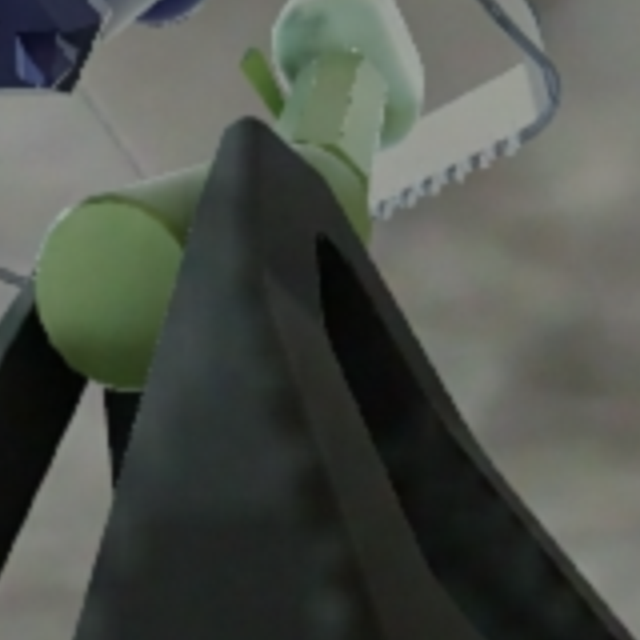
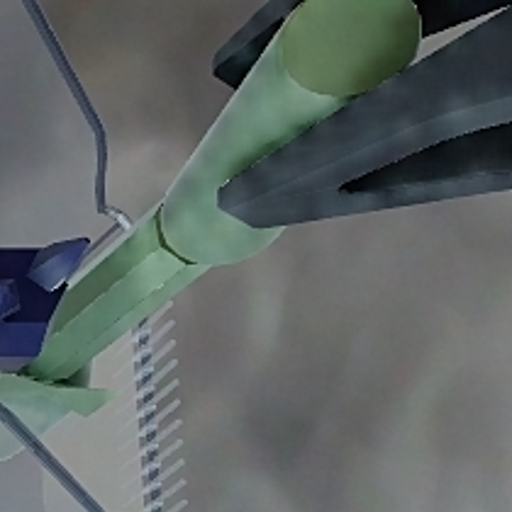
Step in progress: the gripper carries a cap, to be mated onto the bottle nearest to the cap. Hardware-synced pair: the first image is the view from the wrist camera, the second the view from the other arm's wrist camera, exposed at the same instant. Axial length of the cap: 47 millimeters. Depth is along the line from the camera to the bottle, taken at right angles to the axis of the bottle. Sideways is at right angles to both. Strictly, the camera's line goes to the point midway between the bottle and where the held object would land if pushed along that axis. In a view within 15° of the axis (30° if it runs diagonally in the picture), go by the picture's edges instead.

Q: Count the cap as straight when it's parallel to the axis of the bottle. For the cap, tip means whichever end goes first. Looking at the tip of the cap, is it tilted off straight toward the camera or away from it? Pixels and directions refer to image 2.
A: Away

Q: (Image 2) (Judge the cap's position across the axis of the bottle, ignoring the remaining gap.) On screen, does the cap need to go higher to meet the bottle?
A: Yes

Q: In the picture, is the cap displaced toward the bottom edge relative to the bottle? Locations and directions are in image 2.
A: Yes

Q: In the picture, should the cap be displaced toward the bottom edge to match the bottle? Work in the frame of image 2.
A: No
